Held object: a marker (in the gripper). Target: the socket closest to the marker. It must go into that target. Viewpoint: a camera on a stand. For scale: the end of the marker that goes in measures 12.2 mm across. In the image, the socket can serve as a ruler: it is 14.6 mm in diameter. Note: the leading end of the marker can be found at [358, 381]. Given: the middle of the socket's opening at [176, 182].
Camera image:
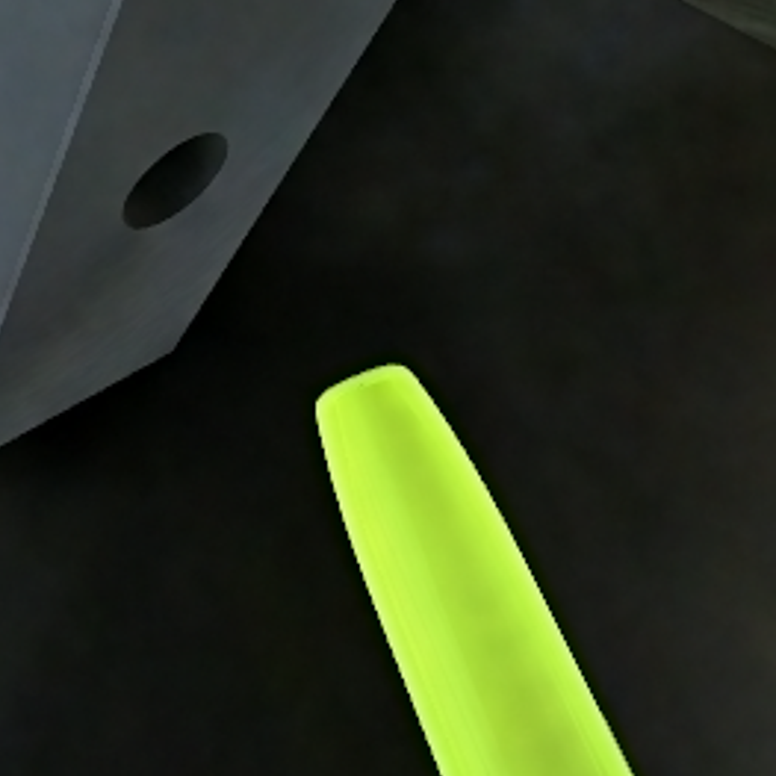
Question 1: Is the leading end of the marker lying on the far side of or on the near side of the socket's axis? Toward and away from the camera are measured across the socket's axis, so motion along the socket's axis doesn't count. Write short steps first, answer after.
Leading end at [358, 381], socket at [176, 182]
Gap along the axis ≈ 28.2 mm
Pushed straight in, it lands at [169, 166]
Its miss has a component of 16.9 px to the near side
Scale that way ≈ 3.87 px/mm
Offset = 16.9 / 3.87 = 4.4 mm
Final answer: near side

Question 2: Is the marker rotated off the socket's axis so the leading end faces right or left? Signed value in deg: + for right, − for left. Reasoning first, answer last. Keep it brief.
Leading end at [358, 381]
20 mm back along its center line: [472, 636]
If it were straight, that would be at [540, 588]
The difference has a component of 82.7 px left
At about 13.1 px/mm, that's 82.7 / 13.1 = 6.3 mm
Its tail end leans asin(6.3 / 20) = 18° that way, so its leading end points right
Final answer: 18
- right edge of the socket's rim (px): [226, 138]
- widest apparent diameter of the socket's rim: 133 px
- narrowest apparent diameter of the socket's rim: 54 px
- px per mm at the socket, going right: 9.1
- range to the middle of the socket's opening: 8.1 cm
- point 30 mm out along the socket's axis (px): [370, 403]
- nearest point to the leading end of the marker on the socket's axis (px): [356, 387]
